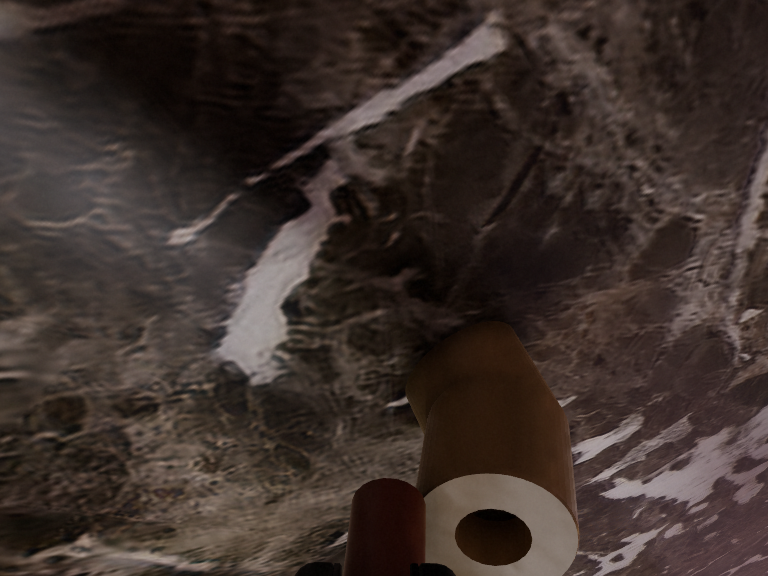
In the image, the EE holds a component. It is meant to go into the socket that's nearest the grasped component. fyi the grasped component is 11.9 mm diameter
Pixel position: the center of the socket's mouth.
(493, 538)
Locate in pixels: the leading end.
(389, 500)
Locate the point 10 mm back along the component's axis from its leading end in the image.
(385, 548)
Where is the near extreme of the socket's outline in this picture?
(497, 509)
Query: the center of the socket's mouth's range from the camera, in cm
13.8 cm
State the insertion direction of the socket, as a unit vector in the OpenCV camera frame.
[0.15, -0.46, 0.87]
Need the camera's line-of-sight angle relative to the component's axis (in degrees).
44
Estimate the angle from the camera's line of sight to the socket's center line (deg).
45
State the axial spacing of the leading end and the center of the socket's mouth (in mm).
2.7
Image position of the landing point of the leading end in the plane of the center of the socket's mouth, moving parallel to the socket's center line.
(391, 489)
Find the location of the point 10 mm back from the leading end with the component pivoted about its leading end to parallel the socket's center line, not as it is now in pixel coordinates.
(379, 547)
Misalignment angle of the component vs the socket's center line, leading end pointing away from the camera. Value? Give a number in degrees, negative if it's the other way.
-1
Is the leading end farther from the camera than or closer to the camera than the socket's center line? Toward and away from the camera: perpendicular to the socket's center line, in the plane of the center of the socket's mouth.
closer
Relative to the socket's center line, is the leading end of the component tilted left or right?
left
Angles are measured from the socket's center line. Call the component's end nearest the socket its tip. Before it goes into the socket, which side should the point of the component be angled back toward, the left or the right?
It should be angled back toward the right.
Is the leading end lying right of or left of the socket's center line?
left
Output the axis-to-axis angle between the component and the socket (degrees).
6
